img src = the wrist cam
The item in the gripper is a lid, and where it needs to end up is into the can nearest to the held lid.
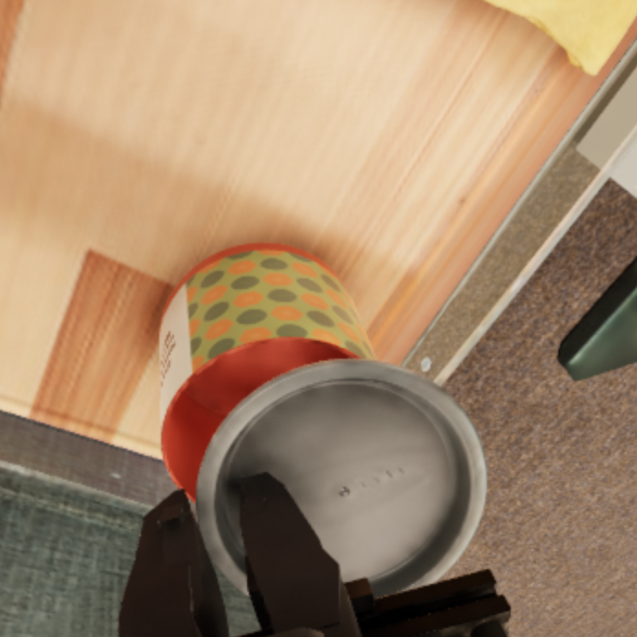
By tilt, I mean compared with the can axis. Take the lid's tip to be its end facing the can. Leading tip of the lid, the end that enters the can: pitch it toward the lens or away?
Toward the lens
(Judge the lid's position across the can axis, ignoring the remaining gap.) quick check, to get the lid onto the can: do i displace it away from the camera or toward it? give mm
away from the camera, 5.4 mm
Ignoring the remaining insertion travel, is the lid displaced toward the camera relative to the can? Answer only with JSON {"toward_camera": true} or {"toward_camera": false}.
{"toward_camera": true}
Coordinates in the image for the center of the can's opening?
(280, 442)
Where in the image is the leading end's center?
(338, 490)
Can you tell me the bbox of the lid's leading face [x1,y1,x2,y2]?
[219, 375, 456, 588]
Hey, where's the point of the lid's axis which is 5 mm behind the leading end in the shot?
(342, 500)
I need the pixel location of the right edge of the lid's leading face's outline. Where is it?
(456, 462)
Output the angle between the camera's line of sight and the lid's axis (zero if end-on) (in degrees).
29°
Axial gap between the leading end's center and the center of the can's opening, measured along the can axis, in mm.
28.8 mm
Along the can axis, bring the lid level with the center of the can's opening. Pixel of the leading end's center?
(318, 416)
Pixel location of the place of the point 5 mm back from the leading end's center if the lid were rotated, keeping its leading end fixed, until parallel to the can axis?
(342, 505)
